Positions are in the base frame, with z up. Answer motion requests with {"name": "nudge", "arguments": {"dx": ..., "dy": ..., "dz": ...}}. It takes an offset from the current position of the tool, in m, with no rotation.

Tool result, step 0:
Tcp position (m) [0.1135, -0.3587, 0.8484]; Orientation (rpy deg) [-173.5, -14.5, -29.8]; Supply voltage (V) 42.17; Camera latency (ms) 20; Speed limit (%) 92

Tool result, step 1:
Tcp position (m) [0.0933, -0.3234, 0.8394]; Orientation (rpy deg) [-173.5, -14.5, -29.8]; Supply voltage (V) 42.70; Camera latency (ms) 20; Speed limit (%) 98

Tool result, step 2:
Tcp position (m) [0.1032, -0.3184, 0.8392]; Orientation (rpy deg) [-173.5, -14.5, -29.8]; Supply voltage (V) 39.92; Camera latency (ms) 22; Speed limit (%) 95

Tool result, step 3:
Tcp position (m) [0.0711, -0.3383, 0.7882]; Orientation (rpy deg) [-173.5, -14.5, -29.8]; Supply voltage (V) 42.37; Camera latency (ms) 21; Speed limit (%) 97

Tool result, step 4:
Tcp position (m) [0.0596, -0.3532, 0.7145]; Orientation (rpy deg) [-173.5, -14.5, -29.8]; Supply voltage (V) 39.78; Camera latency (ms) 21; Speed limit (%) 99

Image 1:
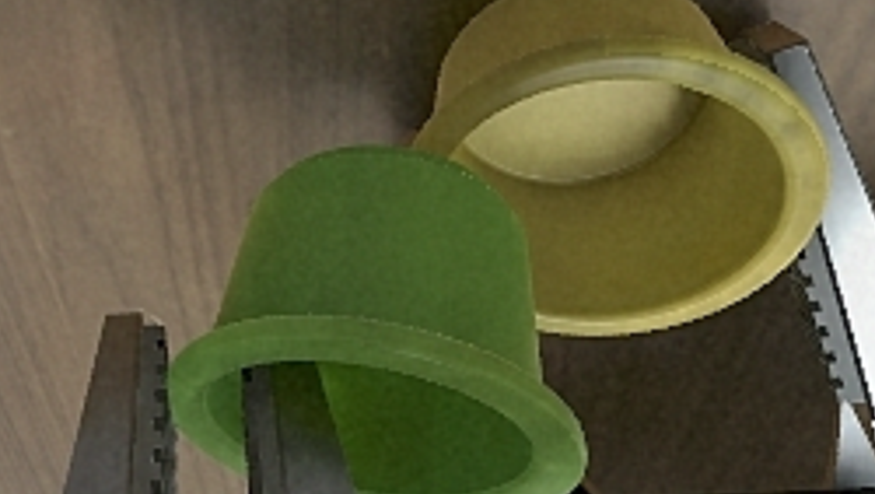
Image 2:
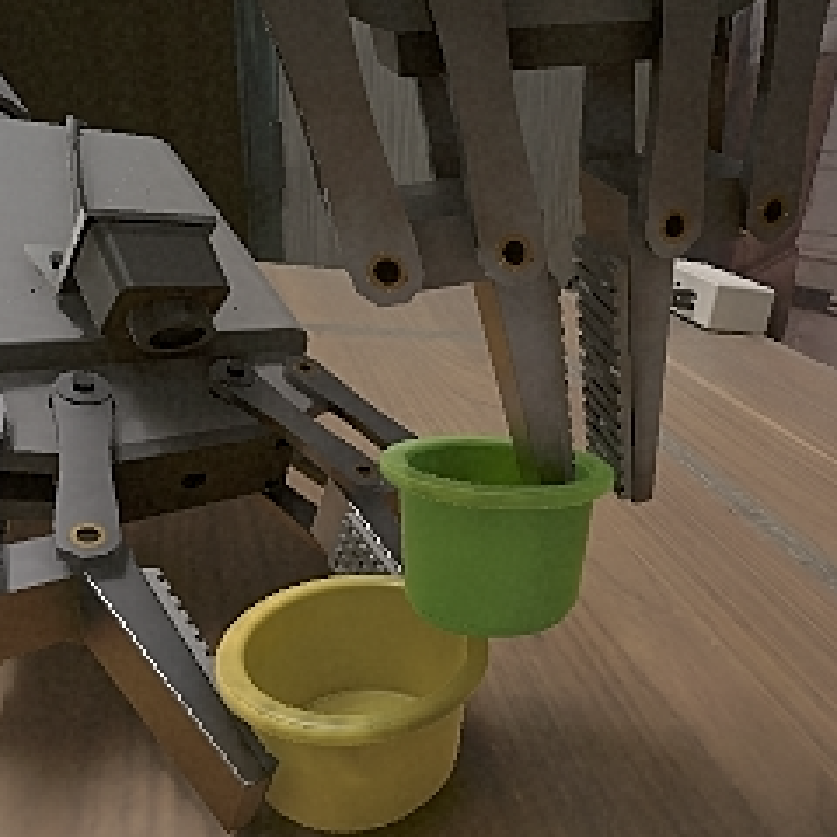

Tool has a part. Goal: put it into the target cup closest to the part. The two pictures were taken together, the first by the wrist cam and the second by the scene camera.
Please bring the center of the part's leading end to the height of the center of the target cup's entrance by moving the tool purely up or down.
{"name": "nudge", "arguments": {"dx": 0.0000, "dy": 0.0000, "dz": -0.0046}}

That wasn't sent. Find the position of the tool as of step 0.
[0.1135, -0.3587, 0.8484]
